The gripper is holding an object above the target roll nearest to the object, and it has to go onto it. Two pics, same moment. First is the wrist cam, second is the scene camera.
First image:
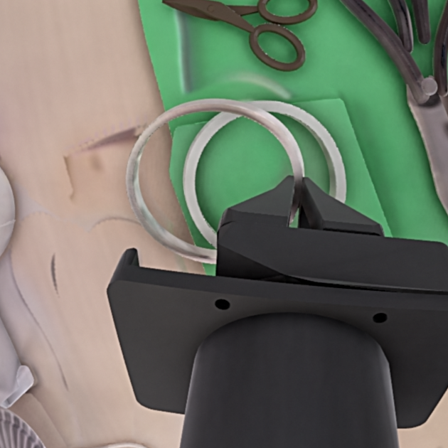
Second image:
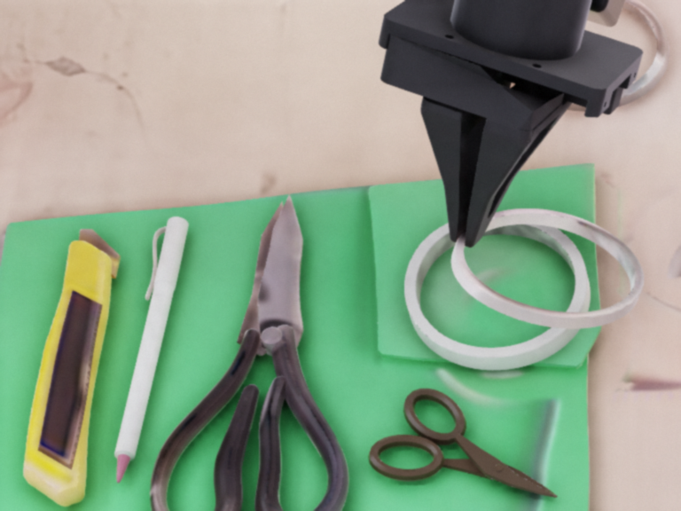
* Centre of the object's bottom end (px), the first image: [214, 180]
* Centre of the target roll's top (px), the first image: [267, 184]
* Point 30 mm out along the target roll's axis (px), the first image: [272, 190]
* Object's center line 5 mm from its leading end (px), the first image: [212, 184]
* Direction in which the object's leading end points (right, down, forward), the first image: [-0.02, -0.42, 0.91]
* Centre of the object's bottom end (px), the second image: [545, 274]
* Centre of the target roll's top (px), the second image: [494, 281]
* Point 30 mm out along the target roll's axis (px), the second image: [490, 240]
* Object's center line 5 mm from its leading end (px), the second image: [547, 265]
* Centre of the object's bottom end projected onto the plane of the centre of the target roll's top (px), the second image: [547, 299]
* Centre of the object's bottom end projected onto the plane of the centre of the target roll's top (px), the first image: [215, 177]
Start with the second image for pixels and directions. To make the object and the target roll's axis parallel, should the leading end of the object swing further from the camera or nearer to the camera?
Further
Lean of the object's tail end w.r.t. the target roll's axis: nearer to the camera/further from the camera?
Further
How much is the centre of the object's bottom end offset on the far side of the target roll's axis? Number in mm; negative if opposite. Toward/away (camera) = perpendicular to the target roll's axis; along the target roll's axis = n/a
-13
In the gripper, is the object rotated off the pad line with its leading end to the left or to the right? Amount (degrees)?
Left, 2°
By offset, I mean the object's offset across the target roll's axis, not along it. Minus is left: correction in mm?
-24 mm
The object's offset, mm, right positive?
24 mm
